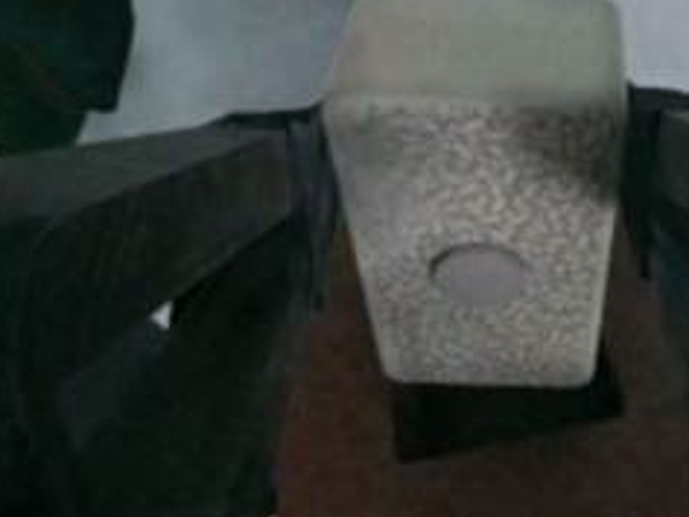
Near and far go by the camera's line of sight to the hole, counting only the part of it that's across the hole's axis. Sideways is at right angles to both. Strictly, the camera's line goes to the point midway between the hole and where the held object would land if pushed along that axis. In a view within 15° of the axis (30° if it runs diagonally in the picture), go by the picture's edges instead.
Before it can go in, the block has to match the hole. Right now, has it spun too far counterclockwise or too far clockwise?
clockwise
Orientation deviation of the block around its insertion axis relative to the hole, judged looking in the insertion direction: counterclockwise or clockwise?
clockwise
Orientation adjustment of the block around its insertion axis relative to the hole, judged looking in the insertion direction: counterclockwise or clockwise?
counterclockwise
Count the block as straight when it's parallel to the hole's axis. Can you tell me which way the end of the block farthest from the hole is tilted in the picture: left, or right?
Right
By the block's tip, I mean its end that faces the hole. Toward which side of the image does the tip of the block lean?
Left
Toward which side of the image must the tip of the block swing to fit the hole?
Right
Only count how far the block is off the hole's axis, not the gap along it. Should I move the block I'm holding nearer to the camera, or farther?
I should move it nearer.
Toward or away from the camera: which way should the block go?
Toward the camera
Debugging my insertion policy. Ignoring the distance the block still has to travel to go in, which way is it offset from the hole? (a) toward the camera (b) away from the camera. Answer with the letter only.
b
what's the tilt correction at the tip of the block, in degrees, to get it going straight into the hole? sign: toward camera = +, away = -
-2°
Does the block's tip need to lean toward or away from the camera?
It needs to lean away from the camera.
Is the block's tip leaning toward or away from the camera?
It's leaning toward the camera.
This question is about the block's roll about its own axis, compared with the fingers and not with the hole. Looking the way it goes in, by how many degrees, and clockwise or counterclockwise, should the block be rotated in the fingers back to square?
It should be rotated 5° counterclockwise back to square.
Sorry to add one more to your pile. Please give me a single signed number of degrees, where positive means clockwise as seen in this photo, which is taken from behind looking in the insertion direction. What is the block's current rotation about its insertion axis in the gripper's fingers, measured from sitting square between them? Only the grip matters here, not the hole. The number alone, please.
5
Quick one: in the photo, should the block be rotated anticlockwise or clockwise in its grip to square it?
It should be rotated anticlockwise in its grip.
